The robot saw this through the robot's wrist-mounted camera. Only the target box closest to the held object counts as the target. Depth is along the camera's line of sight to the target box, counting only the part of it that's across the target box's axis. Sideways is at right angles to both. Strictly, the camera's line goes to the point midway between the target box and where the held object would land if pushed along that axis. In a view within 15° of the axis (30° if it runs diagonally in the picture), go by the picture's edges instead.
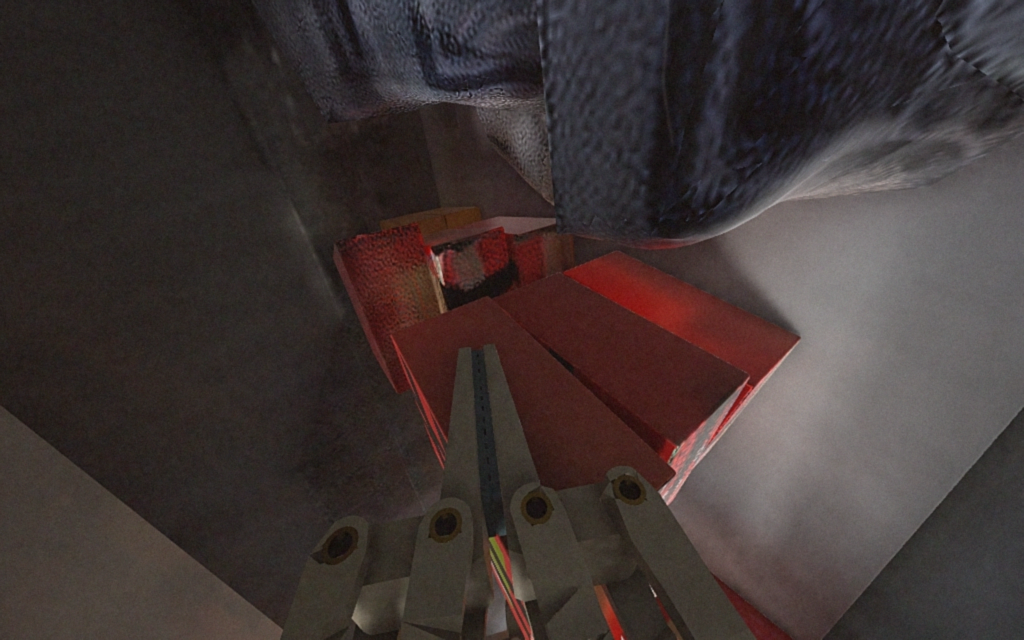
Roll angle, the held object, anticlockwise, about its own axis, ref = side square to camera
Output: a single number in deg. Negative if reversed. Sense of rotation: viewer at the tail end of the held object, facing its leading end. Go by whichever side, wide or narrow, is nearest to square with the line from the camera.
24
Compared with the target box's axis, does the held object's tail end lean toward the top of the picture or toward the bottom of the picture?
Up
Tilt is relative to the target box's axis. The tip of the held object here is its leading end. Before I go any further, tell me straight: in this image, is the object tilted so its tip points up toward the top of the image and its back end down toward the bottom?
No
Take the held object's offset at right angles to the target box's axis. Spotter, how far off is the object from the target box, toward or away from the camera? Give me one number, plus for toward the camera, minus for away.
+5.9 mm
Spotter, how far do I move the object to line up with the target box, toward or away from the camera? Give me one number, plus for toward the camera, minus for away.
-5.9 mm
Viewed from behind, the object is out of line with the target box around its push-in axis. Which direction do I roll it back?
Counterclockwise
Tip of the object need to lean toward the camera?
No
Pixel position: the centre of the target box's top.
x=552, y=427
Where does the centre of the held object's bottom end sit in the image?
x=549, y=430
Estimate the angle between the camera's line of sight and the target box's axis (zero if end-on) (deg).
66°
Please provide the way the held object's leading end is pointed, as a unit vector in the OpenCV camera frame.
[0.84, -0.37, 0.41]
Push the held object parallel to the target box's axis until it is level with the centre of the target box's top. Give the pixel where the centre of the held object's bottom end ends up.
x=556, y=425
